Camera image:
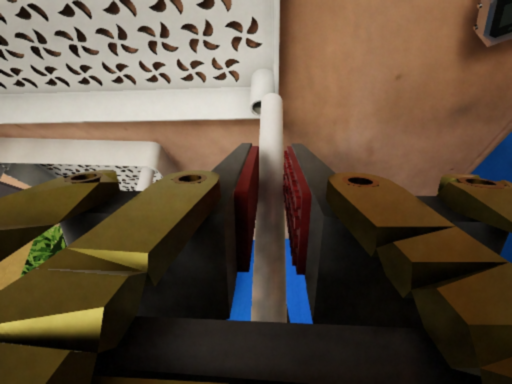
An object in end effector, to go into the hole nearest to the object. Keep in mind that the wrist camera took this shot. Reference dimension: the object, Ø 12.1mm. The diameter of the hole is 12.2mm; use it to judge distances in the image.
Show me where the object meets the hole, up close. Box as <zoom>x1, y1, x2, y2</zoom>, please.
<zoom>220, 60, 330, 170</zoom>
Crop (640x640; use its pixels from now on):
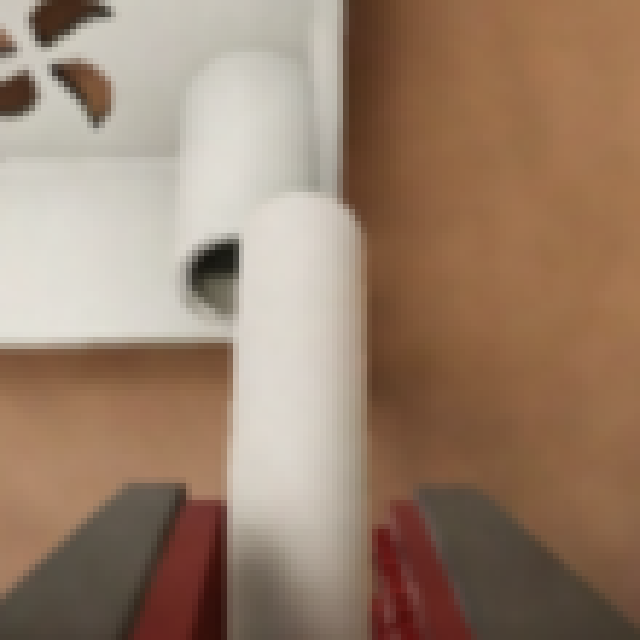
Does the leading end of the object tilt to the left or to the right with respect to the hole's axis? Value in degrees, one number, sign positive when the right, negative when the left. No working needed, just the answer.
0
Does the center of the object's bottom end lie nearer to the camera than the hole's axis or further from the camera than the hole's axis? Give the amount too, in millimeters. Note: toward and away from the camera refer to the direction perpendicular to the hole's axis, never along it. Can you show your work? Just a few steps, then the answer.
Leading end at [301, 243], hole at [248, 283]
Gap along the axis ≈ 3.7 mm
Pushed straight in, it lands at [301, 214]
Its miss has a component of 69.2 px nearer to the camera
Scale that way ≈ 6.94 px/mm
Offset = 69.2 / 6.94 = 10.0 mm
Final answer: nearer, 10.0 mm
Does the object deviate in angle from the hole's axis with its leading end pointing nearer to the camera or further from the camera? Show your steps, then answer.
Leading end at [301, 243]
30 mm back along its center line: [298, 470]
If it were straight, that would be at [297, 503]
The difference has a component of 29.6 px nearer to the camera
At about 6.3 px/mm, that's 29.6 / 6.3 = 4.7 mm
Its tail end leans asin(4.7 / 30) = 9° that way, so its leading end points further from the camera
Final answer: further
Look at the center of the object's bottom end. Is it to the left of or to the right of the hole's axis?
right
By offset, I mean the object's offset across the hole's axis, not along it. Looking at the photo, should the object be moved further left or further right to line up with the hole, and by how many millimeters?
Further left, 5.3 mm
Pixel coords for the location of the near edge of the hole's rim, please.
[248, 240]
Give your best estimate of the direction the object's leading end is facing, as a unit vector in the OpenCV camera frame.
[0.04, -0.85, 0.52]
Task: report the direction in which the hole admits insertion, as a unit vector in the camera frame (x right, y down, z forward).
[0.03, -0.92, 0.38]
